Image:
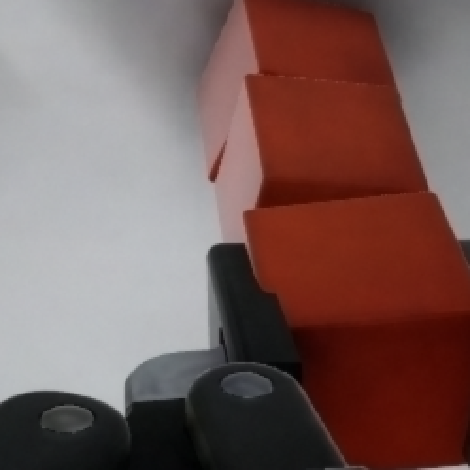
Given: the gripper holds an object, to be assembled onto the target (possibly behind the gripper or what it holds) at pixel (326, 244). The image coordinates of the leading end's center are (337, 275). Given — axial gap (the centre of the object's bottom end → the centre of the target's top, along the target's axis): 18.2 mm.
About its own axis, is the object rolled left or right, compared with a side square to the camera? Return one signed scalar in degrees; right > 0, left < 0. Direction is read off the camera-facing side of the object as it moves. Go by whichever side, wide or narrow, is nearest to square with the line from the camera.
13.7
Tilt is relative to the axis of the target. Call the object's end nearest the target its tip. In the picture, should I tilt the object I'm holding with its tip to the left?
No
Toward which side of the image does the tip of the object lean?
Left
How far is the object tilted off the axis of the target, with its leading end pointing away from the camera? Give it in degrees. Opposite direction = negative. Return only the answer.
9.8
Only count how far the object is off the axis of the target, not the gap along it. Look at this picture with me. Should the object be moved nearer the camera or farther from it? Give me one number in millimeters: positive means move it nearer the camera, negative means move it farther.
-13 mm
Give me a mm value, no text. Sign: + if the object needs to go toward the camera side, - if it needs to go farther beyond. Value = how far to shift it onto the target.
-13
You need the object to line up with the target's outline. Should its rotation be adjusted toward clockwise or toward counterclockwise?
It should be adjusted toward clockwise.
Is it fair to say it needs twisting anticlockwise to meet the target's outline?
No
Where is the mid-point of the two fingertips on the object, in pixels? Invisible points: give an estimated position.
(340, 306)
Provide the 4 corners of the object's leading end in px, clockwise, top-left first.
(240, 207), (435, 187), (427, 338), (247, 355)
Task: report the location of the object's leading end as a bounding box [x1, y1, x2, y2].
[240, 187, 435, 355]
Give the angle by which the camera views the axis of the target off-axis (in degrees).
46.6°
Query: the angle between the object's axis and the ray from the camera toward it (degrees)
38.3°
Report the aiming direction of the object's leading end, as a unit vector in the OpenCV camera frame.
[-0.02, -0.56, 0.83]
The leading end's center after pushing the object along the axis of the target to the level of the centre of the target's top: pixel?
(316, 185)
